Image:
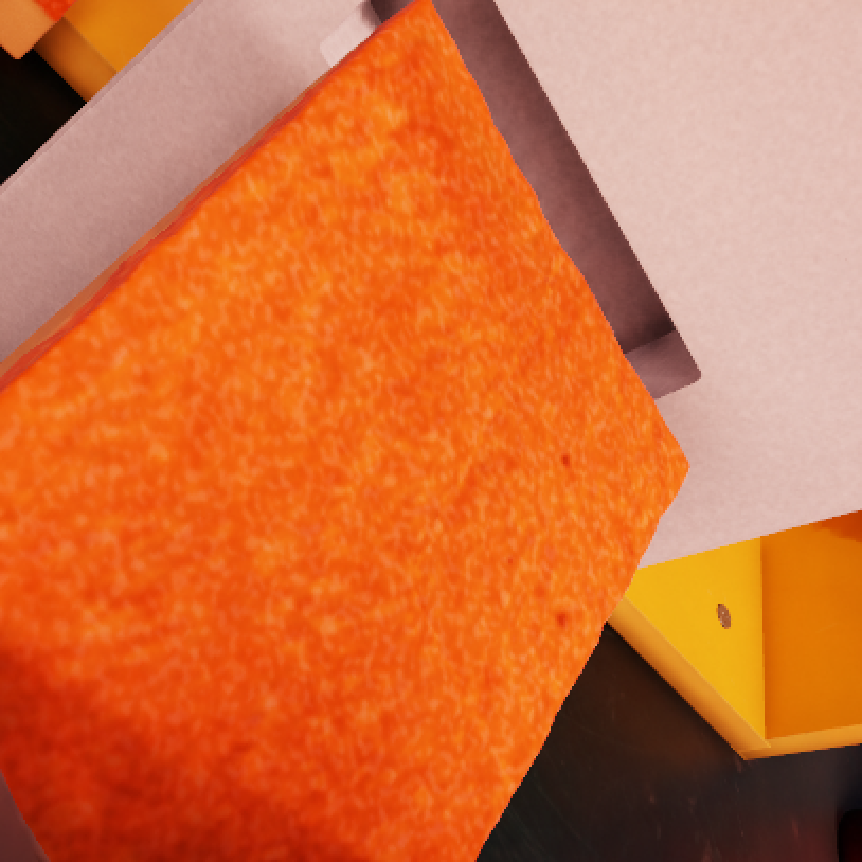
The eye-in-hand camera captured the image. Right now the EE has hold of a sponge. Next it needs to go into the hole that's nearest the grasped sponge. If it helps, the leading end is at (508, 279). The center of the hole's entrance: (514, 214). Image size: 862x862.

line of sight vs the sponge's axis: 39°
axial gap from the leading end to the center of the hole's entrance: 15.9 mm
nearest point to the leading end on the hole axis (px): (484, 267)
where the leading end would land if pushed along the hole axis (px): (536, 226)
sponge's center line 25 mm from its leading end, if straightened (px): (454, 381)

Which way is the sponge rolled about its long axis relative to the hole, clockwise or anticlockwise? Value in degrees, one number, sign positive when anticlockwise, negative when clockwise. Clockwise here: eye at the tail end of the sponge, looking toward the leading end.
-2

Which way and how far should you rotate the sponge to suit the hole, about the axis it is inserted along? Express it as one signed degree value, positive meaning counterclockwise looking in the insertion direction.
+2°

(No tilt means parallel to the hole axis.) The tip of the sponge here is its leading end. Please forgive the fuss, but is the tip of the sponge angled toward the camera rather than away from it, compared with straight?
Yes

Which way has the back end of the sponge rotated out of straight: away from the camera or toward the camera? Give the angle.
Away from the camera, 10°
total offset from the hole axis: 3.4 mm
